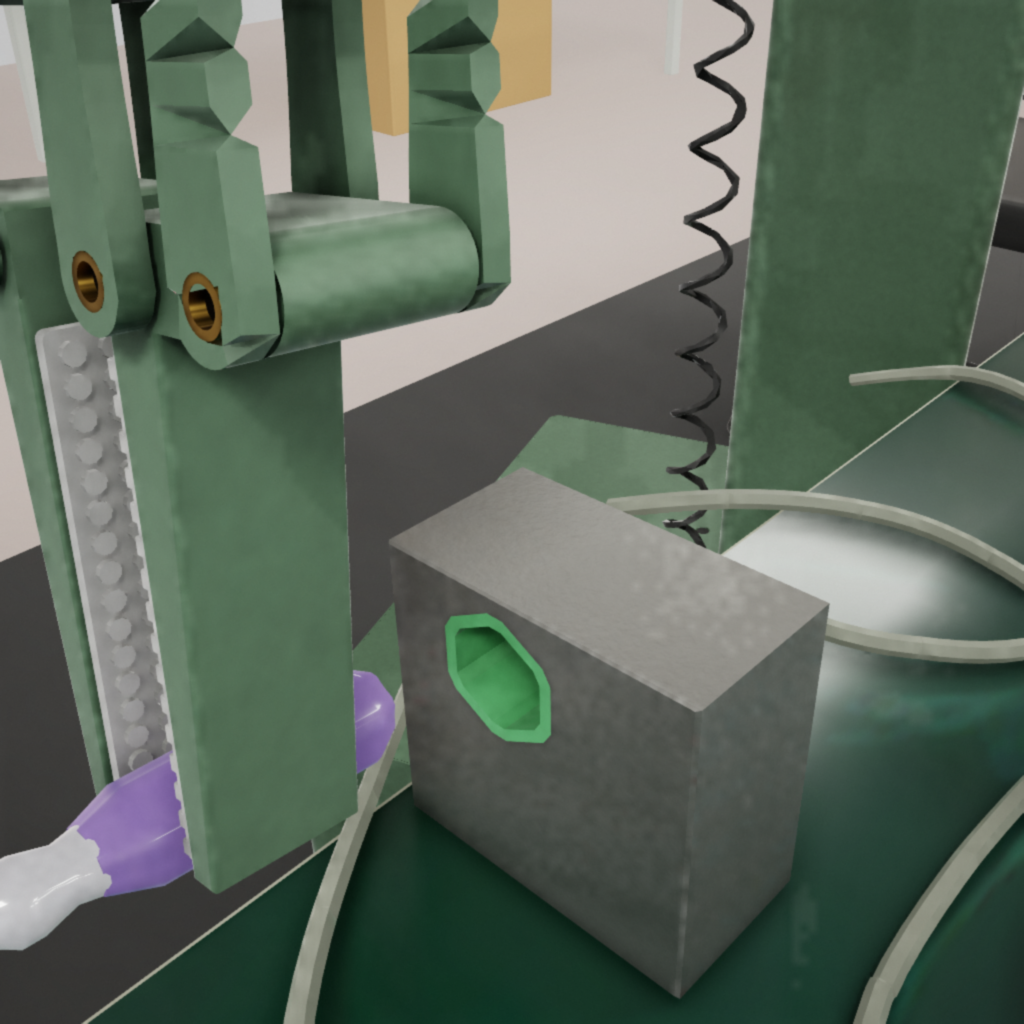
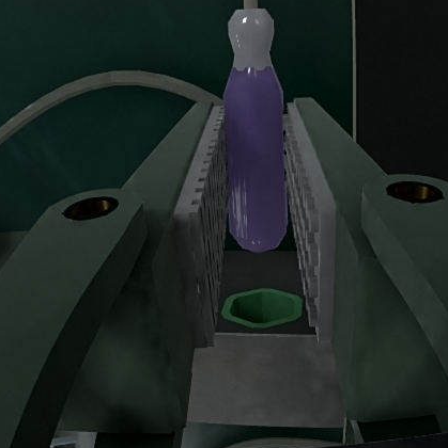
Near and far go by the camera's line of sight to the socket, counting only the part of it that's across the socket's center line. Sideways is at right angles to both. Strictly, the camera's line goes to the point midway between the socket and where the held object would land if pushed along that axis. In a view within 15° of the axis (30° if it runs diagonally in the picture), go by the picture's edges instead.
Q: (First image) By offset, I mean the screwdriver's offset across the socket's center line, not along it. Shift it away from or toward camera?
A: Away
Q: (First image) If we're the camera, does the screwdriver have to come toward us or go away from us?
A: away from us
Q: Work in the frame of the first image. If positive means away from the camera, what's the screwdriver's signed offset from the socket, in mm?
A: -6.9 mm
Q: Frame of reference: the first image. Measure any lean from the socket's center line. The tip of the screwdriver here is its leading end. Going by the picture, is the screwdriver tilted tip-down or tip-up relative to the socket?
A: tip-down
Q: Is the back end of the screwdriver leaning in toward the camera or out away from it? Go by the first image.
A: toward
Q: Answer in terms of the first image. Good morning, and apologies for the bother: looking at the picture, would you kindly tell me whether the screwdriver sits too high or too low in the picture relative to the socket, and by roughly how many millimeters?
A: Too high, by 8.0 mm
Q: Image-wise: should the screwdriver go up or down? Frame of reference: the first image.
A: Down
